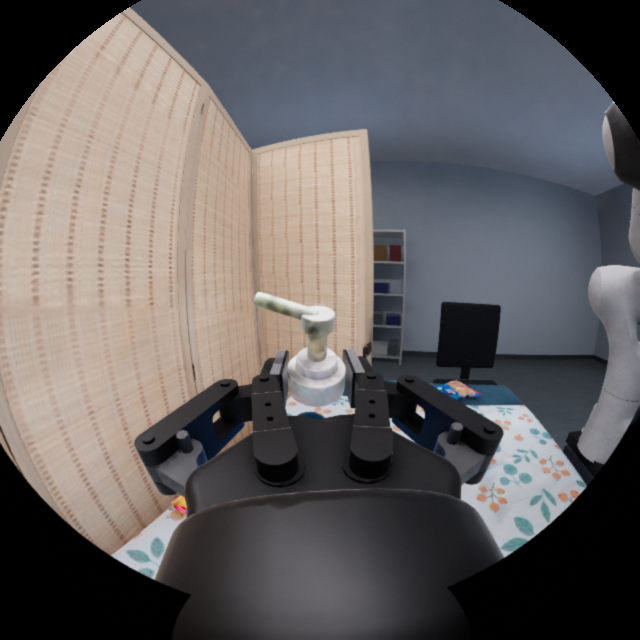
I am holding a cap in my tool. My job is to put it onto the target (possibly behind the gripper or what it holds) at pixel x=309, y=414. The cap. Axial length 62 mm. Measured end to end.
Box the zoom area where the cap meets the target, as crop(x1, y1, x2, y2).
crop(260, 300, 380, 420)
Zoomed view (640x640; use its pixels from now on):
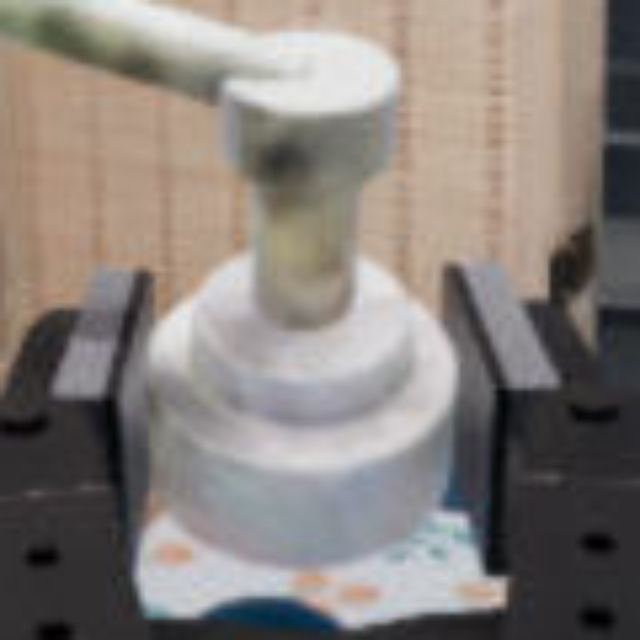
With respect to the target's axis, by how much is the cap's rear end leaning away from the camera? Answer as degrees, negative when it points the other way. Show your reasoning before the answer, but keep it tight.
If it were straight, the cap would be seen about 66° from end-on
It's seen about 46° from end-on
Its rear end leans 66 - 46 = 20° towards the camera, so its leading end points away from the camera
Answer: -20
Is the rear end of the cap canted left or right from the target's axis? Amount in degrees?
Right, 1°
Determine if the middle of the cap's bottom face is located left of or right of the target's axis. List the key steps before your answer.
Leading end at (298, 462), target at (264, 612)
Gap along the axis ≈ 19.4 mm
Pushed straight on, it lands at (298, 602)
Its miss has a component of 34.6 px right
Scale that way ≈ 8.07 px/mm
Offset = 34.6 / 8.07 = 4.3 mm
Answer: Right
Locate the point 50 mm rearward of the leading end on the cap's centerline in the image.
(310, 94)
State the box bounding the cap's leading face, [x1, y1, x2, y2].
[148, 367, 449, 574]
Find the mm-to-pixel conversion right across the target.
8.1
